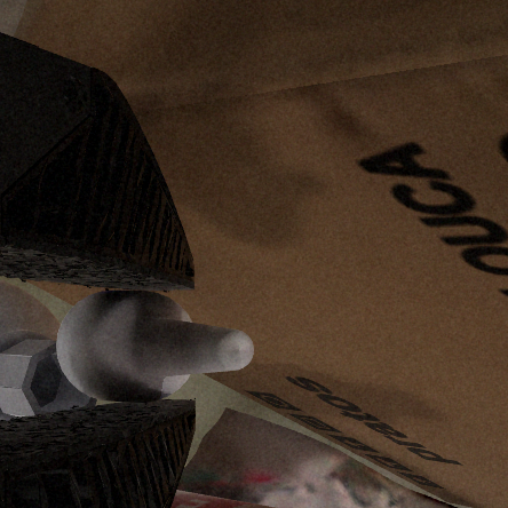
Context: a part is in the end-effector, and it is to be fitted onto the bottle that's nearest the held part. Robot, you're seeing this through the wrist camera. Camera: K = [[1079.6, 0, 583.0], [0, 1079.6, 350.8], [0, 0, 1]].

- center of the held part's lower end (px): [110, 345]
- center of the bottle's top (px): [63, 383]
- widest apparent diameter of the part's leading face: 111 px
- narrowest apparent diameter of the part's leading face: 109 px
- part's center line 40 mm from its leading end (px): [230, 349]
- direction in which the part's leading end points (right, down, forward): [-0.75, -0.02, 0.66]
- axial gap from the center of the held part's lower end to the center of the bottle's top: 5.7 mm
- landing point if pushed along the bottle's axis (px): [92, 344]
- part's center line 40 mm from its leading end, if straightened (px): [256, 353]
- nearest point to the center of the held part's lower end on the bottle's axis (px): [81, 384]

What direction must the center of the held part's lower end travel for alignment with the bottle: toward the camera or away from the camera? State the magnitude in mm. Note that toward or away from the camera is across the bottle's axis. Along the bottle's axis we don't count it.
toward, 4.7 mm

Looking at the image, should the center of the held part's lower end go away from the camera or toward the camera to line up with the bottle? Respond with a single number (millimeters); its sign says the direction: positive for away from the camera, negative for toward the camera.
-4.7

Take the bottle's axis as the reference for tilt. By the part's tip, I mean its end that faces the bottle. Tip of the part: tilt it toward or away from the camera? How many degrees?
Toward, 6°

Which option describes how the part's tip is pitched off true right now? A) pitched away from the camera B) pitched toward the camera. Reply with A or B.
A

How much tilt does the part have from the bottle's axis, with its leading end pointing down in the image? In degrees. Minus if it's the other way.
0
